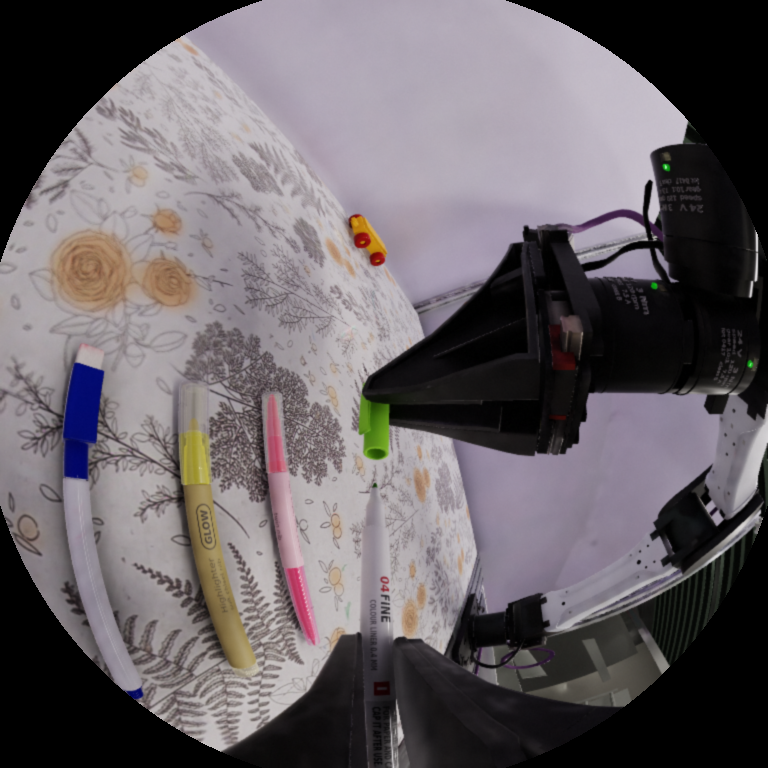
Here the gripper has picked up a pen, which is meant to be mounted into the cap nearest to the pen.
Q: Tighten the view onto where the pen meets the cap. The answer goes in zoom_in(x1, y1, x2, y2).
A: zoom_in(320, 430, 440, 550)
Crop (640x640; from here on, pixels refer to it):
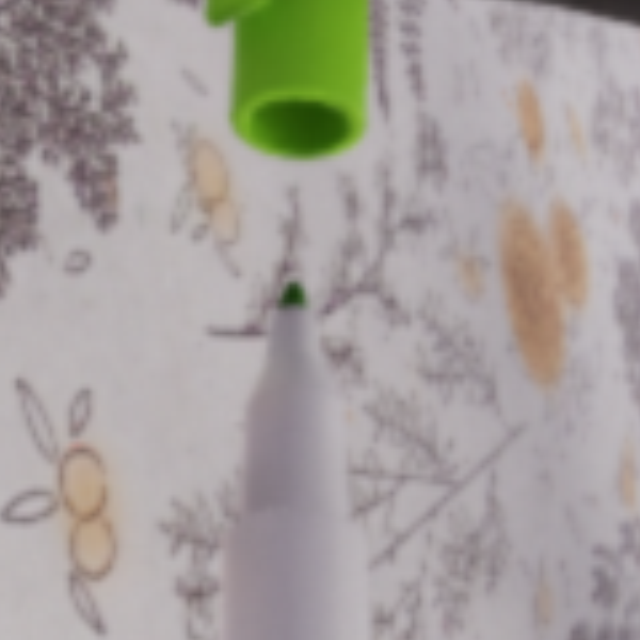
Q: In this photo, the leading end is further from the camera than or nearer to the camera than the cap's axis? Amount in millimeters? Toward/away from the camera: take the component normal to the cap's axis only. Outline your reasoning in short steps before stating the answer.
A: Leading end at [293, 282], cap at [297, 126]
Gap along the axis ≈ 11.4 mm
Pushed straight in, it lands at [297, 161]
Its miss has a component of 35.1 px further from the camera
Scale that way ≈ 5.94 px/mm
Offset = 35.1 / 5.94 = 5.9 mm
Answer: further, 5.9 mm
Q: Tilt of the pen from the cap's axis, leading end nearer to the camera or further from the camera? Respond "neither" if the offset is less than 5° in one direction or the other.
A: further
